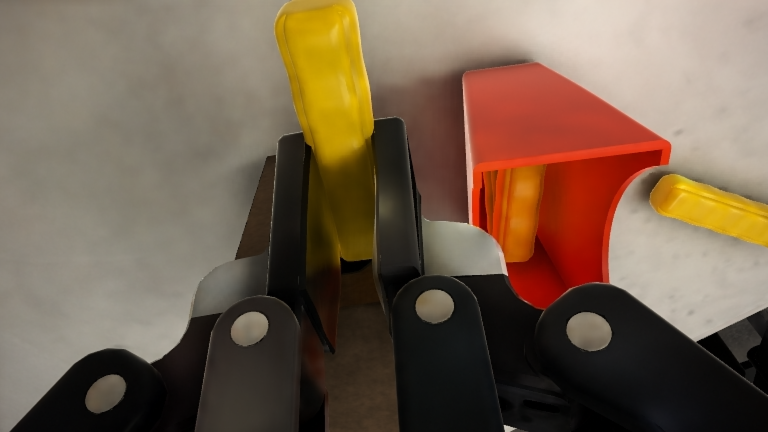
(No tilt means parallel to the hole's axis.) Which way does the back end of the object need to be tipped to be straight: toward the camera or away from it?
The back end needs to be tipped away from the camera.
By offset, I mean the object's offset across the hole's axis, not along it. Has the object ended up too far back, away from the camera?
No
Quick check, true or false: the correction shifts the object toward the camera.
False
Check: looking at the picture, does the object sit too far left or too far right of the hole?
Too far right
